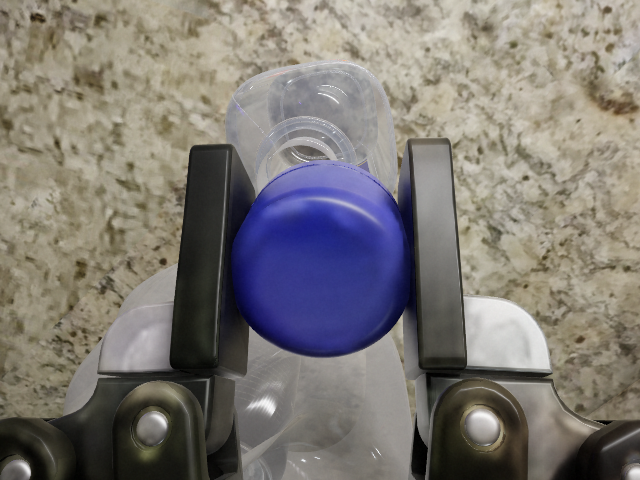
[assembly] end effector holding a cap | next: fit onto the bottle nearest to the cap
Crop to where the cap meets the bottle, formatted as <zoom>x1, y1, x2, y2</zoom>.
<zoom>190, 90, 450, 350</zoom>
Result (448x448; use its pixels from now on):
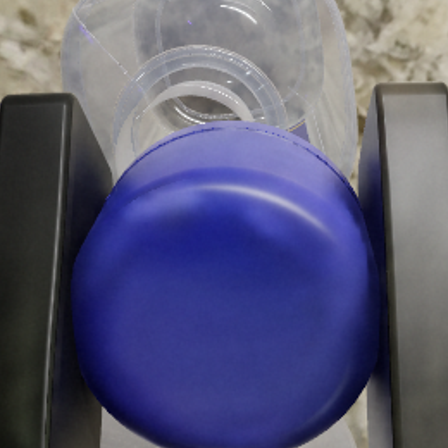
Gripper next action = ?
Move the cap 8.5 mm left. Then guide it straight on.
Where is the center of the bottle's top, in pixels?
[191, 161]
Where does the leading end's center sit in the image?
[233, 253]
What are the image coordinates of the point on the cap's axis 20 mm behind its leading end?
[223, 327]
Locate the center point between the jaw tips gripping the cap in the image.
[226, 127]
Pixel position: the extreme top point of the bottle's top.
[190, 83]
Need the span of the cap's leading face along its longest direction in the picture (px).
270 px
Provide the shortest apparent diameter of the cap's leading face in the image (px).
252 px
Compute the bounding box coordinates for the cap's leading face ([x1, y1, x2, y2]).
[99, 119, 368, 372]
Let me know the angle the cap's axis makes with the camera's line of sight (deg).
20.6°
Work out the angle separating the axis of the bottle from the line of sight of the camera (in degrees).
14.3°
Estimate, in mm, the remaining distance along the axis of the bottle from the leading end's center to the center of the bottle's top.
Unclear when looking along the axis: roughly 42 to 57 mm. A look from the side would help.
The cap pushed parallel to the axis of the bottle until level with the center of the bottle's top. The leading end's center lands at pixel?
[242, 161]
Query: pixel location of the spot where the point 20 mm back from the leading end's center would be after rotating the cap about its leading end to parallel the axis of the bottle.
[225, 324]
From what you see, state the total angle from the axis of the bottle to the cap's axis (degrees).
1.1°
